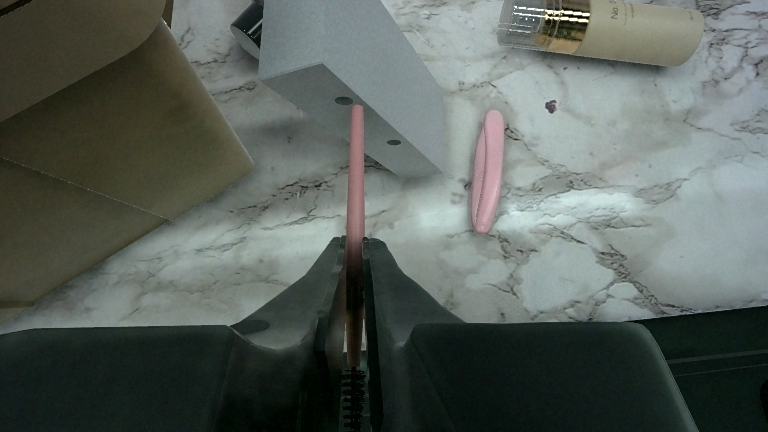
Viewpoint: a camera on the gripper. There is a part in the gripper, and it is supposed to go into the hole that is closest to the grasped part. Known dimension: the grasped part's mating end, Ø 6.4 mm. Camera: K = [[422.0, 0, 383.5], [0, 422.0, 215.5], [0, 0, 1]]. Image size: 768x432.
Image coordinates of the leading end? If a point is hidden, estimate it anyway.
[357, 106]

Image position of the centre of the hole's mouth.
[344, 101]

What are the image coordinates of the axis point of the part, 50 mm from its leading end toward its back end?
[355, 233]

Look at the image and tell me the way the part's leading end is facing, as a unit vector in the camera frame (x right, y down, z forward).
[0.00, -0.97, 0.22]

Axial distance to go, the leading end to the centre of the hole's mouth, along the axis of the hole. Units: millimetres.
3.0 mm

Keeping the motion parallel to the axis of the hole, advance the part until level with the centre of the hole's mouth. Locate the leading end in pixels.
[357, 99]

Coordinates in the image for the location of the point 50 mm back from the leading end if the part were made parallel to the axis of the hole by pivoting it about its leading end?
[353, 233]

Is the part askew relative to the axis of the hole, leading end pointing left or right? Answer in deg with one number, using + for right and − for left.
-1

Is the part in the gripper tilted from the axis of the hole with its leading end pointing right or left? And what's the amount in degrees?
left, 1°

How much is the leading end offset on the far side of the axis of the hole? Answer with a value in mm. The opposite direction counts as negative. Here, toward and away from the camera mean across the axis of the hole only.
-2.1

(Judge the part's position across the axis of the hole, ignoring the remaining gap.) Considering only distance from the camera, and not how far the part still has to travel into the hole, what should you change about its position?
Move it farther from the camera
